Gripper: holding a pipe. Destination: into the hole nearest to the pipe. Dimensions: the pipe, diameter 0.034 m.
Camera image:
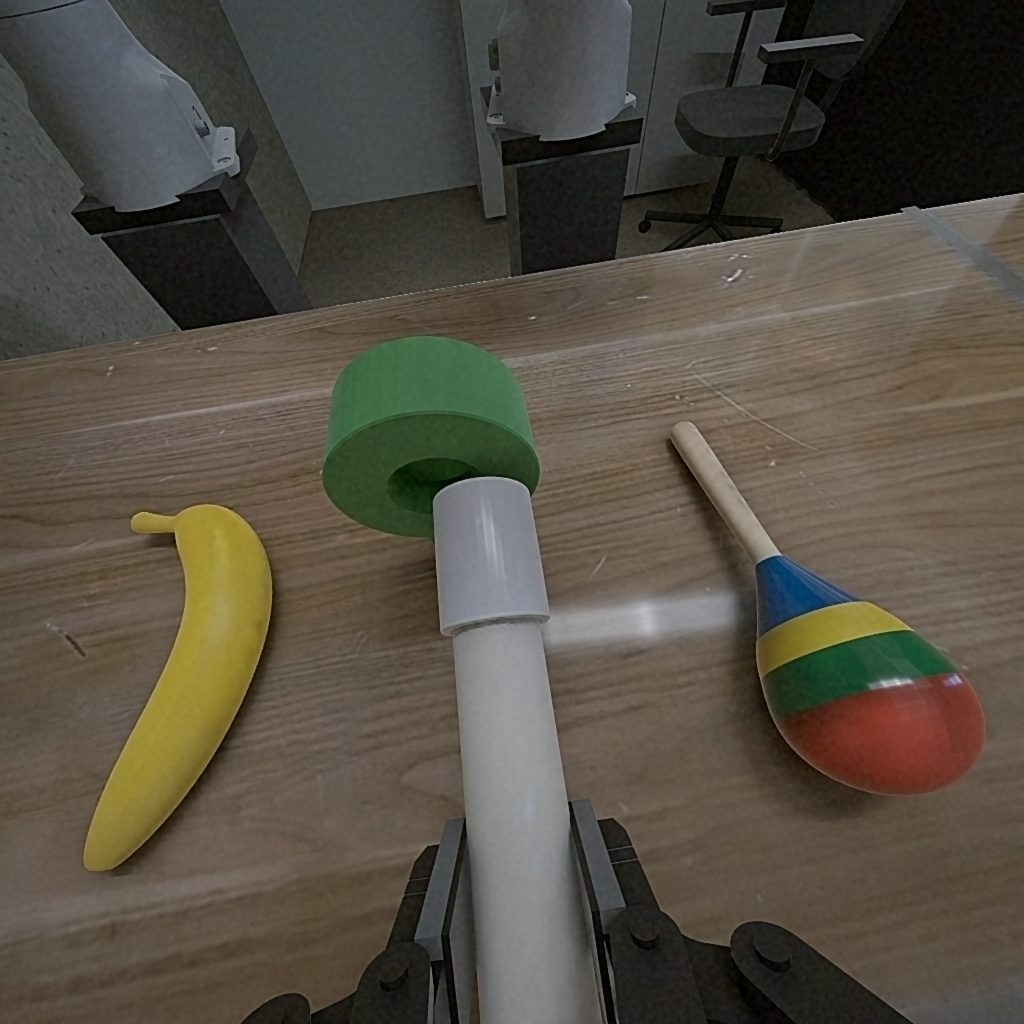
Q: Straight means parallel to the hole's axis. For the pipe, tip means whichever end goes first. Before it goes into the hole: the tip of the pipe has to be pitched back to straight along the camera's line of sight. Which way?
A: Away from the lens

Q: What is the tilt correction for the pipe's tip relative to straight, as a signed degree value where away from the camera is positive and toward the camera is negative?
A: +7°

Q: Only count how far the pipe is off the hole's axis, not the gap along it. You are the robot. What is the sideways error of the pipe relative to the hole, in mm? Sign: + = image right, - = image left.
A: +15.2 mm

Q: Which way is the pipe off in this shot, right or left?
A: It's off to the right.

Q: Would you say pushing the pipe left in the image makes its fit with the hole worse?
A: No
